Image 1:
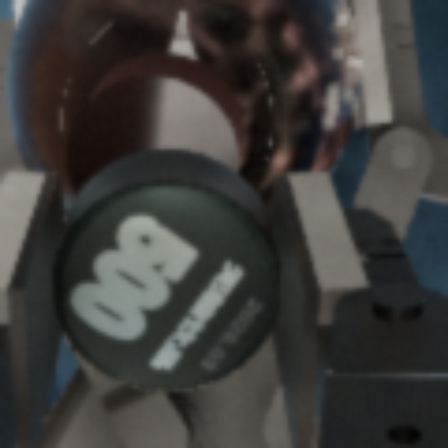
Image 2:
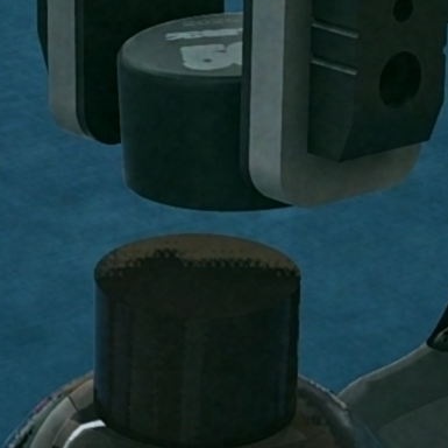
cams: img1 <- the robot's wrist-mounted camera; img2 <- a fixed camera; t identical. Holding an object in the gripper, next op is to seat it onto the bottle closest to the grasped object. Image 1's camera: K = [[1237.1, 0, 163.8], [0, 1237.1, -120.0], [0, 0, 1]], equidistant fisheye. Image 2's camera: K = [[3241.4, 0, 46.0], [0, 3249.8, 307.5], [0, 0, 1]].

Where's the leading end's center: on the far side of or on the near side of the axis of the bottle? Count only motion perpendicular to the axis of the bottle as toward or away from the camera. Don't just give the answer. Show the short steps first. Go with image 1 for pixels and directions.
Image 1: leading end at (167, 249), bottle at (151, 160)
Image 2: leading end at (242, 172), bottle at (197, 273)
Let g be the gap along the axis, d the offset away from image 1's camera, and s the offset to the right in image 1
s ≈ 5.8 mm
In image 1 it looks 10.2 mm out along the axis: 0.29 g + 0.96 d - 0.06 s = 10.2
In image 2 it looks 11.9 mm out along the axis: 0.91 g + 0.17 d + 0.38 s = 11.9
Solving: g = 9.1 mm, d = 8.2 mm
Final answer: far side

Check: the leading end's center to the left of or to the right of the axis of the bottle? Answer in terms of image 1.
right

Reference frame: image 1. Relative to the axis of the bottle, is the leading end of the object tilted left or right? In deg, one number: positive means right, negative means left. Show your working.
Leading end at (167, 249)
10 mm back along its center line: (167, 276)
If it were straight, that would be at (160, 275)
The difference has a component of 6.9 px right
At about 8.03 px/mm, that's 6.9 / 8.03 = 0.9 mm
Its back end leans asin(0.9 / 10) = 5° that way, so its leading end points left
Final answer: -5

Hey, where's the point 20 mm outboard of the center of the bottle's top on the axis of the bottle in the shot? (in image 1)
(134, 204)

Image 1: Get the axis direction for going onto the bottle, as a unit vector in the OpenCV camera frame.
[0.10, -0.04, 0.99]

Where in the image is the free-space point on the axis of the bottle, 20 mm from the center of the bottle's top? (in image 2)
(199, 113)

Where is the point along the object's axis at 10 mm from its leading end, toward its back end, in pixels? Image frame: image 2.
(239, 90)

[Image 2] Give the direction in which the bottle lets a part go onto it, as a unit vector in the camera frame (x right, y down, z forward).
[0.01, 0.90, 0.43]

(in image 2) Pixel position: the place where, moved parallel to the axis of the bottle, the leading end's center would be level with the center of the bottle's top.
(241, 243)

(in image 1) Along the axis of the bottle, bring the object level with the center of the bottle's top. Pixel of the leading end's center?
(173, 227)

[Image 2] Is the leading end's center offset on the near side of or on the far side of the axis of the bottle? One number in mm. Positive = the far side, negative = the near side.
8.8

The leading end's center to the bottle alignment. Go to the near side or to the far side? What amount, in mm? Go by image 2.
8.8 mm to the near side

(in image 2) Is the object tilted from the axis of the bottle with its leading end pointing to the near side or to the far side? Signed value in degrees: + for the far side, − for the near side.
-4

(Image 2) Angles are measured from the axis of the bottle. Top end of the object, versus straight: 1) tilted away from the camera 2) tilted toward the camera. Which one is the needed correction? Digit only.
2

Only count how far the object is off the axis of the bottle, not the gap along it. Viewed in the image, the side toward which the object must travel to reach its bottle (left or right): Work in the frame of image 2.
Left
